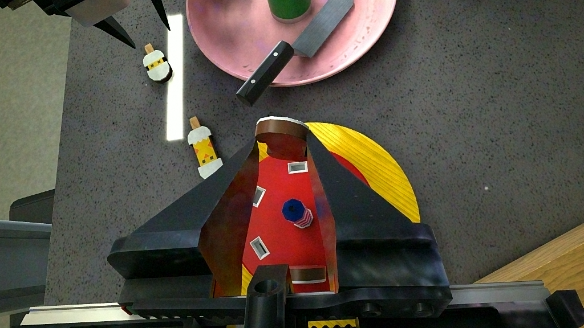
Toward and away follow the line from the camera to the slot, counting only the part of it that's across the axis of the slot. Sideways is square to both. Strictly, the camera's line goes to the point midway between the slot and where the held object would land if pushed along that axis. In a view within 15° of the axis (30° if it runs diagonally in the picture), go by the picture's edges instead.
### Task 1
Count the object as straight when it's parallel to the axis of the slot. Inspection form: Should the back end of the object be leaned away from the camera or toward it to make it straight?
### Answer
The back end should be leaned 2° away from the camera.
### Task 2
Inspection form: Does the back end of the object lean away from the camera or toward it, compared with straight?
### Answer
The back end leans 2° toward the camera.
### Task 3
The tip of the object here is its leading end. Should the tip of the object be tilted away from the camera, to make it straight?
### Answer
No
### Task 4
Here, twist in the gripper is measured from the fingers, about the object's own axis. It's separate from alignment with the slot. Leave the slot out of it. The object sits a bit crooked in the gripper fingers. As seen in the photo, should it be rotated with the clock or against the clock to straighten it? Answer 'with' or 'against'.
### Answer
against
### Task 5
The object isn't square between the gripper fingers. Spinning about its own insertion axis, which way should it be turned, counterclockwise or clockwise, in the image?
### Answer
counterclockwise
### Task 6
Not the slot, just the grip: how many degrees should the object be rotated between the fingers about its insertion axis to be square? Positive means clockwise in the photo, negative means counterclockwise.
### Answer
-10°
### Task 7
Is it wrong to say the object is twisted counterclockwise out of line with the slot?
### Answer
Yes
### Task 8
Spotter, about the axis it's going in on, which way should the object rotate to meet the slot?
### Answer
Counterclockwise
